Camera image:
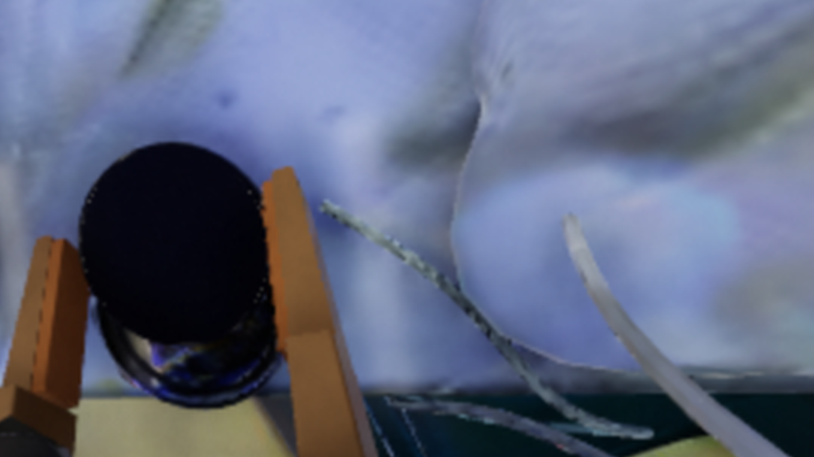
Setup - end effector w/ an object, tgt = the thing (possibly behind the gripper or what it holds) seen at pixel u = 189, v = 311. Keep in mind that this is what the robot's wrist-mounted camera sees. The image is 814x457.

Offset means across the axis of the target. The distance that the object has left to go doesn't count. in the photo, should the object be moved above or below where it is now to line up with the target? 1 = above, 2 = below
2
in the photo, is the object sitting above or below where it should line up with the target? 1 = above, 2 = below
1
